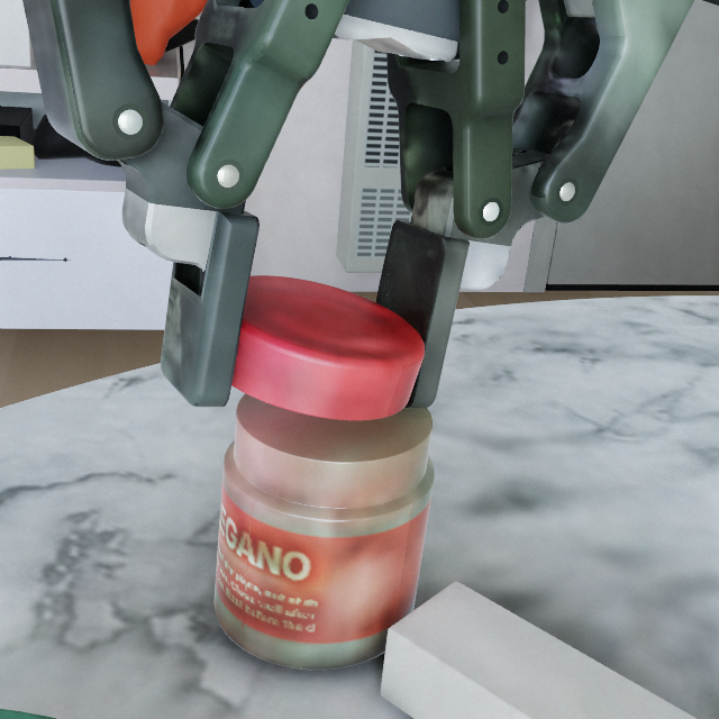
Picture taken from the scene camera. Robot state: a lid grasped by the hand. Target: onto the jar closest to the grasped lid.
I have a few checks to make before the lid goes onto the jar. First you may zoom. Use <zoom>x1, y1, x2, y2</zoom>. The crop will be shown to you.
<zoom>120, 200, 520, 600</zoom>
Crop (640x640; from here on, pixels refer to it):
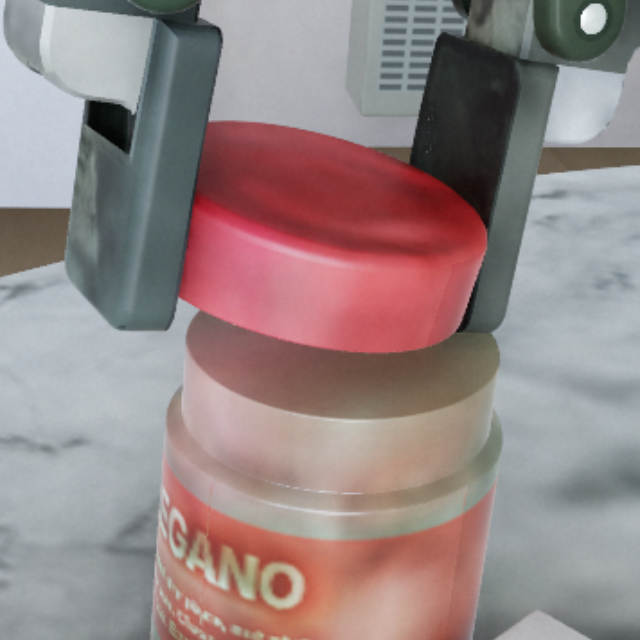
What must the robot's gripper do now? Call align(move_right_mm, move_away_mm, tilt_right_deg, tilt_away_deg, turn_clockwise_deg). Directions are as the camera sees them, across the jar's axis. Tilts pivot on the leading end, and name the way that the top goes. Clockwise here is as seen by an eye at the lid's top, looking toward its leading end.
align(6.8, -0.8, -11, -2, 0)
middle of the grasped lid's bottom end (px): (297, 270)
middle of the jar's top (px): (344, 338)
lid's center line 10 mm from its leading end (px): (316, 200)
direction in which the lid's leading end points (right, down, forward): [-0.27, 0.89, 0.37]
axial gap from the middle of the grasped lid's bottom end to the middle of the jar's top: 9 mm
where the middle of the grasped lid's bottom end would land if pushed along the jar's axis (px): (293, 332)
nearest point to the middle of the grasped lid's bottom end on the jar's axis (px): (349, 277)
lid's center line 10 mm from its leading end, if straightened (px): (301, 199)
